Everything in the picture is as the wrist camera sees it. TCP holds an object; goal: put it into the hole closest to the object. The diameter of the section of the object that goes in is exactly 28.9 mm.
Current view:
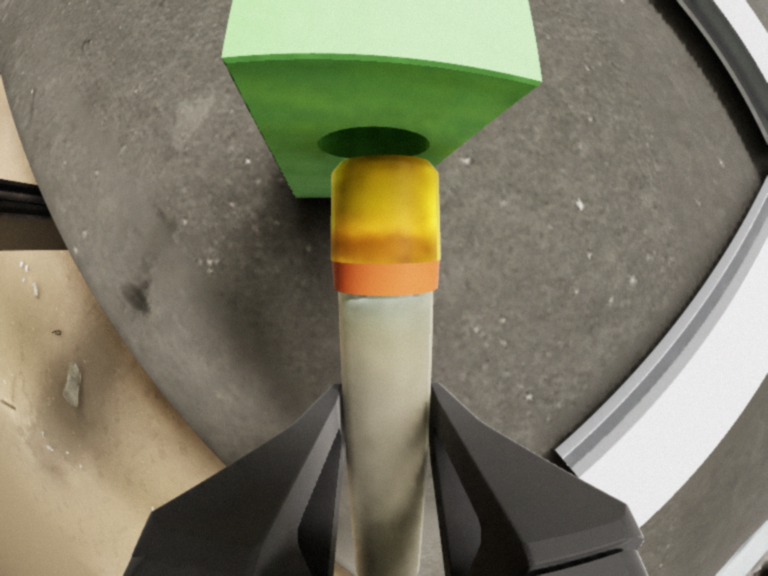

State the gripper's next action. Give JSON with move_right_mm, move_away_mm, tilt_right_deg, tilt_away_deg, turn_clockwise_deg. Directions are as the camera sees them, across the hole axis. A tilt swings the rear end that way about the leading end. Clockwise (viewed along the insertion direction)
{"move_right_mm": -3.0, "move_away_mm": 0.5, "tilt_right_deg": -1, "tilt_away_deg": -5, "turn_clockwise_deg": 0}
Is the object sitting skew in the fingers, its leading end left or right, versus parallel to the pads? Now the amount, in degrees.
0°
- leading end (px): (384, 163)
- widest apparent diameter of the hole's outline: 112 px
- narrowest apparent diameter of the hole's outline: 34 px
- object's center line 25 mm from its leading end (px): (385, 256)
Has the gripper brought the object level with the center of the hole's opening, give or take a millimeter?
no
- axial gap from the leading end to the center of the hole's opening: 5.1 mm
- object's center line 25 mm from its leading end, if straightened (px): (384, 257)
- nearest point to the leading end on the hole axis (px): (373, 163)
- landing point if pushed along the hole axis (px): (384, 145)
